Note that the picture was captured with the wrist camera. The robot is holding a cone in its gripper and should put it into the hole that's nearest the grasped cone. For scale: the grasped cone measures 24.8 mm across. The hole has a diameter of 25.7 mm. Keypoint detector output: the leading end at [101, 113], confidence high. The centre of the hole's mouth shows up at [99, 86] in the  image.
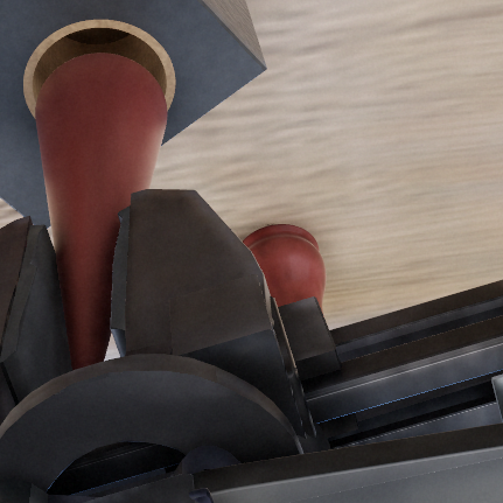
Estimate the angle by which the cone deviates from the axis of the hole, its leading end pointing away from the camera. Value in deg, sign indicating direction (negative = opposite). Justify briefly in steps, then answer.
If it were straight, the cone would be seen about 34° from end-on
It's seen about 24° from end-on
Its rear end leans 34 - 24 = 10° toward the camera, so its leading end points away from the camera
Answer: 10
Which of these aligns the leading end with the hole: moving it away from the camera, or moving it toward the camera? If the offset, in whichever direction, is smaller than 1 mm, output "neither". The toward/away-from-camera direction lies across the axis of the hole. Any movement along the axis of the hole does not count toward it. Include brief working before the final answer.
Leading end at [101, 113], hole at [99, 86]
Gap along the axis ≈ 5.0 mm
Pushed straight in, it lands at [101, 99]
Its miss has a component of 13.3 px away from the camera
Scale that way ≈ 4.36 px/mm
Offset = 13.3 / 4.36 = 3.1 mm
Answer: Toward
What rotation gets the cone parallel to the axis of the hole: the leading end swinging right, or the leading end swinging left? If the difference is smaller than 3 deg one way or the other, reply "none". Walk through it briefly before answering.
Leading end at [101, 113]
50 mm back along its center line: [93, 256]
If it were straight, that would be at [109, 307]
The difference has a component of 13.7 px left
At about 7.0 px/mm, that's 13.7 / 7.0 = 2.0 mm
Its rear end leans asin(2.0 / 50) = 2° that way, so its leading end points right
Answer: none
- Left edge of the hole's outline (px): [32, 88]
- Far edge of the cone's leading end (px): [103, 172]
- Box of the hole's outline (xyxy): [32, 27, 166, 140]
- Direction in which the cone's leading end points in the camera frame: [-0.03, -0.35, 0.94]
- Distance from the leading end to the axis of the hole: 3.0 mm
